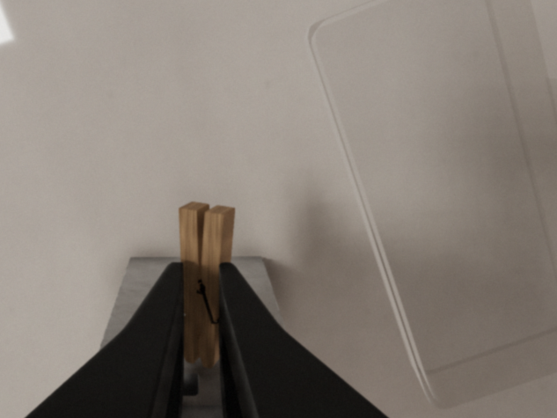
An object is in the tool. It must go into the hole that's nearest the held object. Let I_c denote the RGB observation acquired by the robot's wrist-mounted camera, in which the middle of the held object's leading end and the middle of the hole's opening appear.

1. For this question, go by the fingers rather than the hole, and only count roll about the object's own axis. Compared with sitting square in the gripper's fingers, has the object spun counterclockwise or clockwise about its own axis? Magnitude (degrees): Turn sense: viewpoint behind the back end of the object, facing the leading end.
clockwise, 27 degrees

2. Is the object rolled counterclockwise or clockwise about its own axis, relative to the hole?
clockwise

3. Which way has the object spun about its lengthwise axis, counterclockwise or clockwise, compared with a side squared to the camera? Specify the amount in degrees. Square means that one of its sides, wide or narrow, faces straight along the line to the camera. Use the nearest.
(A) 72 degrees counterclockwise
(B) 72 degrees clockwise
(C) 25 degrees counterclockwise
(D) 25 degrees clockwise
D

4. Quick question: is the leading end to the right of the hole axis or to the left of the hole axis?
right

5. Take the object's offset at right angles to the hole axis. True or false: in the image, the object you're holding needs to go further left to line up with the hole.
True

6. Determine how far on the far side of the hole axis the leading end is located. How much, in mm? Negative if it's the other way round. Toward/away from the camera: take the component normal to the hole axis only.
6.0

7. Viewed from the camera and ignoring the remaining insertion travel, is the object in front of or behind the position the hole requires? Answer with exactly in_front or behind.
behind

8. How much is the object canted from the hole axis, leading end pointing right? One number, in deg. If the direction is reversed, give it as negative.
-1
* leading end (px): (204, 358)
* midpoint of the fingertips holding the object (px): (201, 284)
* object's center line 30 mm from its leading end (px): (206, 236)
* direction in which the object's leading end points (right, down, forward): [-0.02, 0.98, 0.21]
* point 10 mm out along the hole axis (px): (176, 343)
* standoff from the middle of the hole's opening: 2.5 mm
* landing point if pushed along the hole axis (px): (204, 368)
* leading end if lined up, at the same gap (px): (176, 374)
